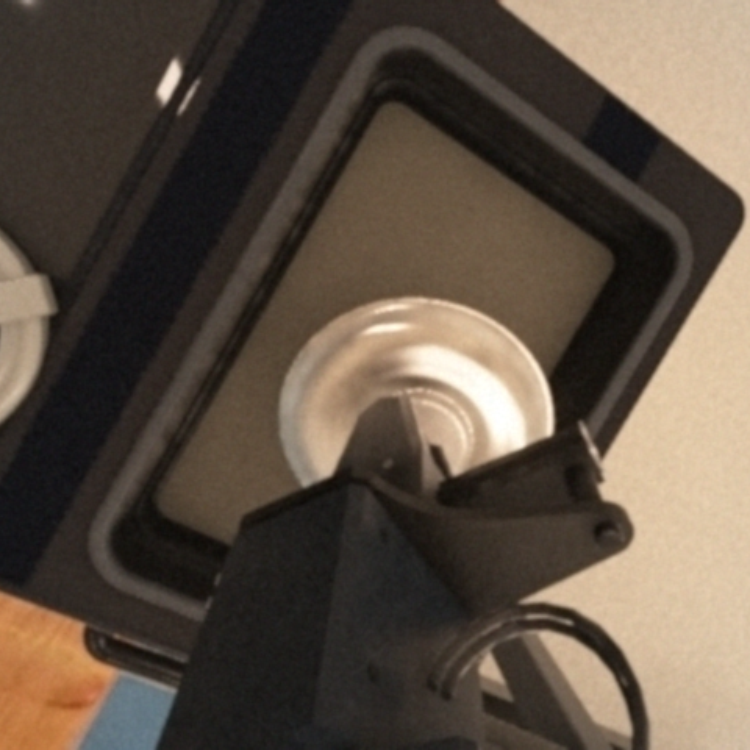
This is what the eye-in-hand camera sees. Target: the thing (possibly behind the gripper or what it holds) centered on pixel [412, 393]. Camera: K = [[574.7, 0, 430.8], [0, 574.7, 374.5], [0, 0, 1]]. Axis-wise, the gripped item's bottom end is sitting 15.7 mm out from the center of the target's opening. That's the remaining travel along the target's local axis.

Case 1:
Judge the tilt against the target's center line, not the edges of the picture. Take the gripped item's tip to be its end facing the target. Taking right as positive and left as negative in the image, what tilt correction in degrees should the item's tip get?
-12.2°
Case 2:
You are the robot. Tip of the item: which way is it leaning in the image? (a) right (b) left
a
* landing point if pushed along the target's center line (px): (408, 418)
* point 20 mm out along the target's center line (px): (422, 405)
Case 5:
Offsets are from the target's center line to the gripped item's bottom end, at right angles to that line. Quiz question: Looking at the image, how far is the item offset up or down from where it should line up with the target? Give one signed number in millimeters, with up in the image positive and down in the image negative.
-9.5 mm
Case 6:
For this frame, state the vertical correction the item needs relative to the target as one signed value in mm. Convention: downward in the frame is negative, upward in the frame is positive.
+9.5 mm
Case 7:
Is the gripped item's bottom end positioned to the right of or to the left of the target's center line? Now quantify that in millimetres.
left, 1.3 mm
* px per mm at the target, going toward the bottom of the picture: 2.6
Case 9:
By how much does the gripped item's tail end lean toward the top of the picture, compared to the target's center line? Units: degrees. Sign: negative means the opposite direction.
-14.5
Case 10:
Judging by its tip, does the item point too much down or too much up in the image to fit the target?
up
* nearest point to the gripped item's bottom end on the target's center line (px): (419, 402)
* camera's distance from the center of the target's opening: 21.6 cm
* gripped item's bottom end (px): (416, 429)
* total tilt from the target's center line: 19.1 degrees
